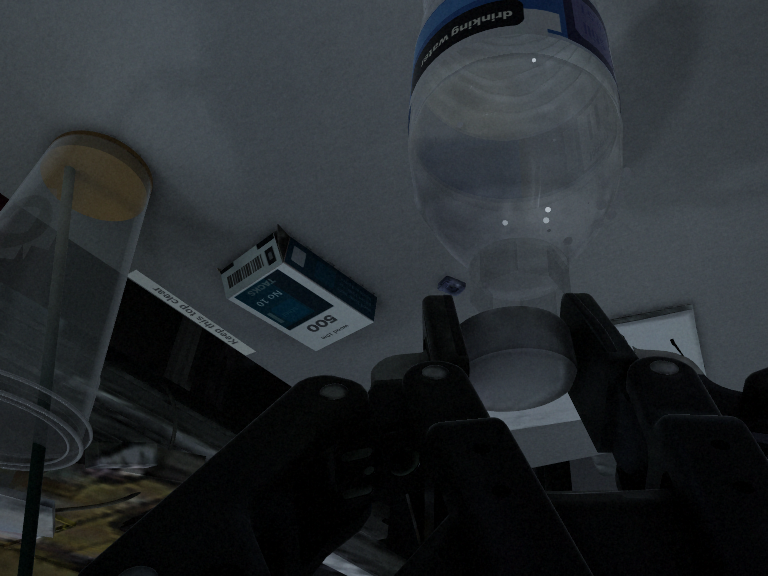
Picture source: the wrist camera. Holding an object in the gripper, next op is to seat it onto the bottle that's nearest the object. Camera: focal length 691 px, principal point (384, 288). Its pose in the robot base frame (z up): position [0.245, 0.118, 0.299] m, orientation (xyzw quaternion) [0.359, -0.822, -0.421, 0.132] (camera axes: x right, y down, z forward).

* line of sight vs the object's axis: 57°
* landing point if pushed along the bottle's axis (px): (506, 310)
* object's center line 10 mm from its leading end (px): (513, 376)

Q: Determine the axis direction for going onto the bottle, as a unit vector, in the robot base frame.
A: [0.00, 0.00, -1.00]

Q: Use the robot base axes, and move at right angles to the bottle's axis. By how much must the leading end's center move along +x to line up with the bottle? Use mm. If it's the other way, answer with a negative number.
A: +1.8

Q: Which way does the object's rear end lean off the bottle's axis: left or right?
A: right
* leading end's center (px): (507, 340)

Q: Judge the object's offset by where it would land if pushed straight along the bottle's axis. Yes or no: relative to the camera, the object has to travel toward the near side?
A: Yes

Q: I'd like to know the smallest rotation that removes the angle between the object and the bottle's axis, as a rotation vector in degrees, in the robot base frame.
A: [-4, 4, 0]

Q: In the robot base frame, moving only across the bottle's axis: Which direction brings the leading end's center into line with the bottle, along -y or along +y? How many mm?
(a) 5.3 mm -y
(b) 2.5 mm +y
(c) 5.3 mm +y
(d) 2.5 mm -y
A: a
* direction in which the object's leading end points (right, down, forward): [-0.02, -0.79, 0.61]
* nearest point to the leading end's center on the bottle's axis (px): (521, 329)
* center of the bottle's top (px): (519, 298)
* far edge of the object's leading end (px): (509, 371)

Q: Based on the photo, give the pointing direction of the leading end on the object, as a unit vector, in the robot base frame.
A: [0.07, 0.07, -0.99]
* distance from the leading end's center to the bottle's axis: 5.6 mm
